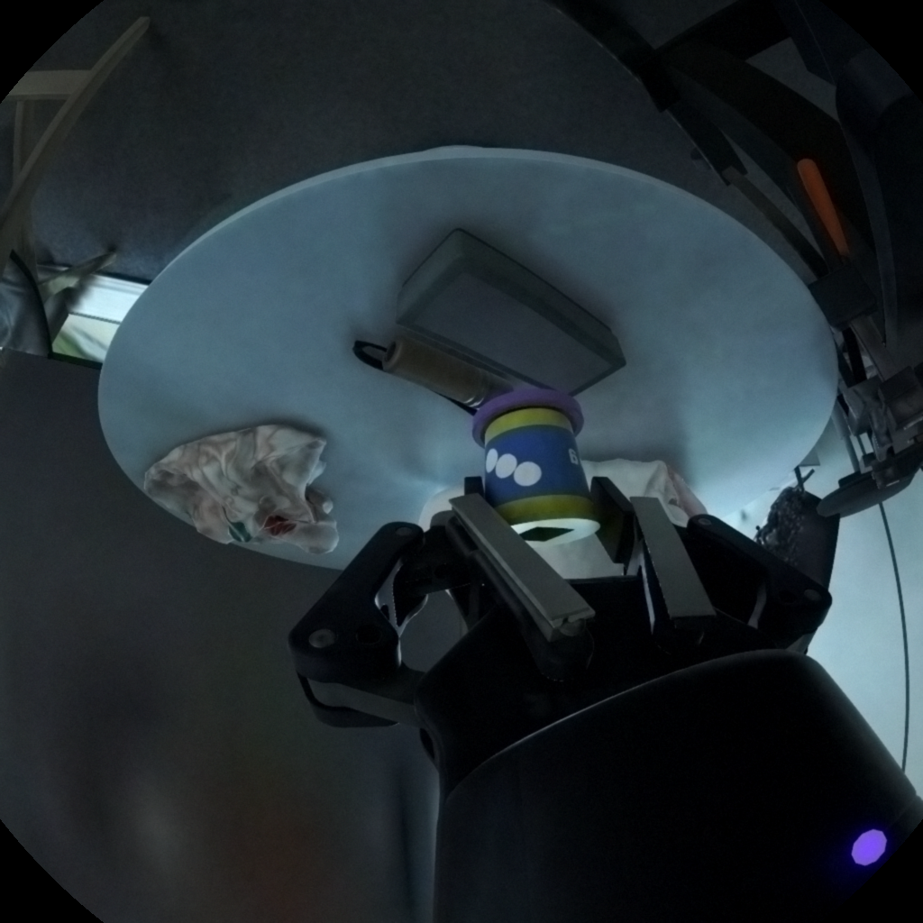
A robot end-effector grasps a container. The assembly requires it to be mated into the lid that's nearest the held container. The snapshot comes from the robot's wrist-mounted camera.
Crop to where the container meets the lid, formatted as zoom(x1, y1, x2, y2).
zoom(430, 370, 650, 590)
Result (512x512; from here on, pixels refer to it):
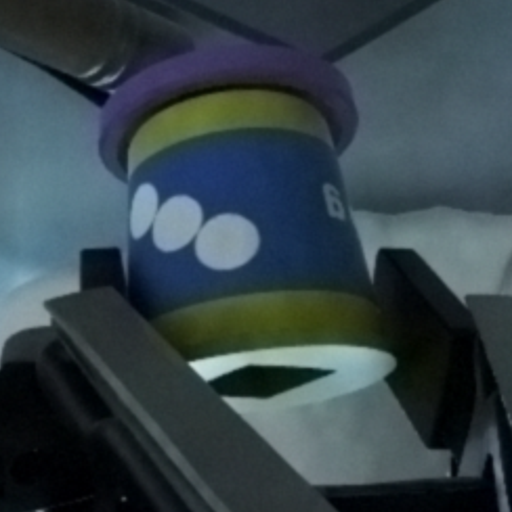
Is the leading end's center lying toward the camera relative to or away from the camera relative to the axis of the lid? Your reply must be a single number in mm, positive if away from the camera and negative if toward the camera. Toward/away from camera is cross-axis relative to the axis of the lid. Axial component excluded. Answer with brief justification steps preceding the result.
Leading end at (227, 140), lid at (229, 144)
Gap along the axis ≈ 2.2 mm
Pushed straight in, it lands at (226, 130)
Its miss has a component of 14.5 px toward the camera
Scale that way ≈ 2.54 px/mm
Offset = 14.5 / 2.54 = 5.7 mm
Answer: -5.7
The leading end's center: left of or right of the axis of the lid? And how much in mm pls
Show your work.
Leading end at (227, 140), lid at (229, 144)
Gap along the axis ≈ 2.2 mm
Pushed straight in, it lands at (226, 130)
Its miss has a component of 1.2 px left
Scale that way ≈ 5.18 px/mm
Offset = 1.2 / 5.18 = 0.2 mm
Answer: Left, 0.2 mm
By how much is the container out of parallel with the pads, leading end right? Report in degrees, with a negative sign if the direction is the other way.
-2
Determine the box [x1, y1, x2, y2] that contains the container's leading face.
[127, 87, 327, 184]
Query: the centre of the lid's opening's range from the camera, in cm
18.3 cm
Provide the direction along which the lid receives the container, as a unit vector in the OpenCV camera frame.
[-0.03, -0.90, 0.43]
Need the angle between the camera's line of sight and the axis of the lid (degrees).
61 deg
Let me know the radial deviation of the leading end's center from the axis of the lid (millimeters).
5.7 mm
